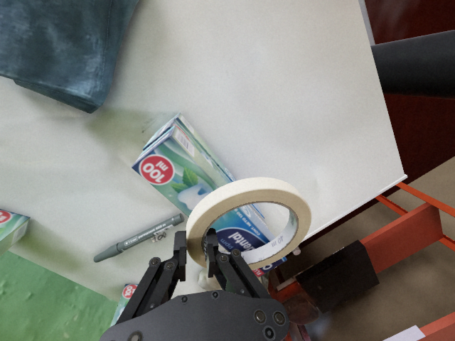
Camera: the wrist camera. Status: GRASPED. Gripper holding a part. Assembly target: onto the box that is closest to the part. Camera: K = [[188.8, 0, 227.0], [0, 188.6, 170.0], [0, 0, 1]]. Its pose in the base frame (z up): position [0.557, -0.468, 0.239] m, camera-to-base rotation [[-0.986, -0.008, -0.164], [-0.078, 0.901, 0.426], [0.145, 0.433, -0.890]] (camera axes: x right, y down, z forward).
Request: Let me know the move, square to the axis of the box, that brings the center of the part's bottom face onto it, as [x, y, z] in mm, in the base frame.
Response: [17.8, 6.3, 0.0]
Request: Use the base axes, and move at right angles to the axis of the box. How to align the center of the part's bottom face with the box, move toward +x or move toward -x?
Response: +x
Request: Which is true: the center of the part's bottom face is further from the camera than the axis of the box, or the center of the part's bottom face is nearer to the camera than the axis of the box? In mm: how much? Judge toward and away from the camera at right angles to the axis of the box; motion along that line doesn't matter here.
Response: 0.8 mm nearer
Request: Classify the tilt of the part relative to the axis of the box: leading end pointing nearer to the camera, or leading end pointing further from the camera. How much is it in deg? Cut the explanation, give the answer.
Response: 9 degrees nearer
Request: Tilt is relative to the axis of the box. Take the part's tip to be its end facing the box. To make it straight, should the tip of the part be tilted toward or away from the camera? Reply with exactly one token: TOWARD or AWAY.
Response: AWAY
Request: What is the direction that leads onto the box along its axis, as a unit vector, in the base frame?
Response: [0.00, 0.00, -1.00]
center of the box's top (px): (225, 223)
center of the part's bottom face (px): (247, 225)
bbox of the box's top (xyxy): [129, 134, 288, 278]
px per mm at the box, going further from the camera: 0.8
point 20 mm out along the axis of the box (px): (228, 240)
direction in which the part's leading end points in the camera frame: [-0.18, -0.55, 0.81]
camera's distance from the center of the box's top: 18.2 cm
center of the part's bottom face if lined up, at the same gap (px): (226, 231)
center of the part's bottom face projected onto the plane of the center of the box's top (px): (244, 217)
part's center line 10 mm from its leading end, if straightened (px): (250, 233)
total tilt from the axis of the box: 9 degrees
